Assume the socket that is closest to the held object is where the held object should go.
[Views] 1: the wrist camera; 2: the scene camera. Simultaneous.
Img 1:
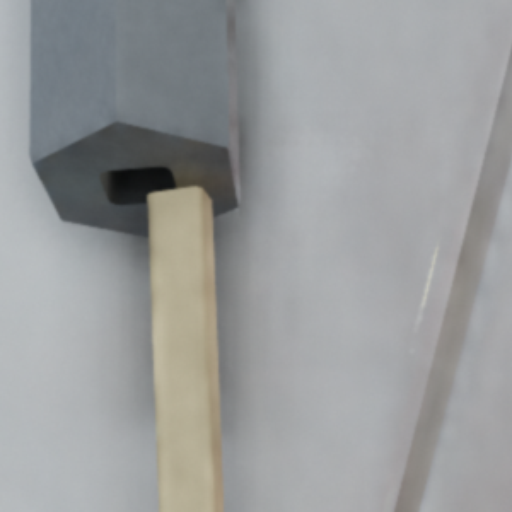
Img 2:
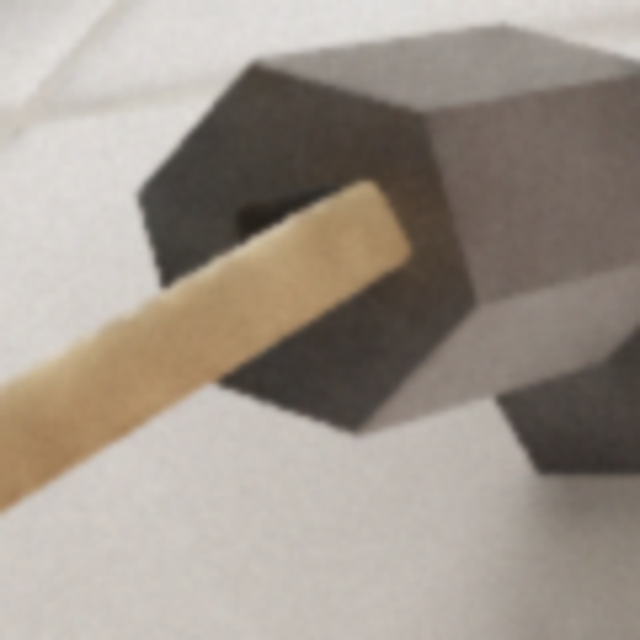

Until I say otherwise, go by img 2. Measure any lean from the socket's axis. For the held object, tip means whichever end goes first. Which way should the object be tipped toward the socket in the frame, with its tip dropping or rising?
dropping
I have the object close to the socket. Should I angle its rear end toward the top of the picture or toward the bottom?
Top
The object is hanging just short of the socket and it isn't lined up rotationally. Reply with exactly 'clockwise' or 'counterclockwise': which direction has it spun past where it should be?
counterclockwise
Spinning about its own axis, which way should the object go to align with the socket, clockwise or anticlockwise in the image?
It should go clockwise.
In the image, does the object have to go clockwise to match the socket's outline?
Yes.
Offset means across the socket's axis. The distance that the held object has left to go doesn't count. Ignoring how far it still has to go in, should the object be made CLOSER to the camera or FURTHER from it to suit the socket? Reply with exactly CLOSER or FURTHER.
FURTHER
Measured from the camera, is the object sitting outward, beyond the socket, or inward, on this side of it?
Inward
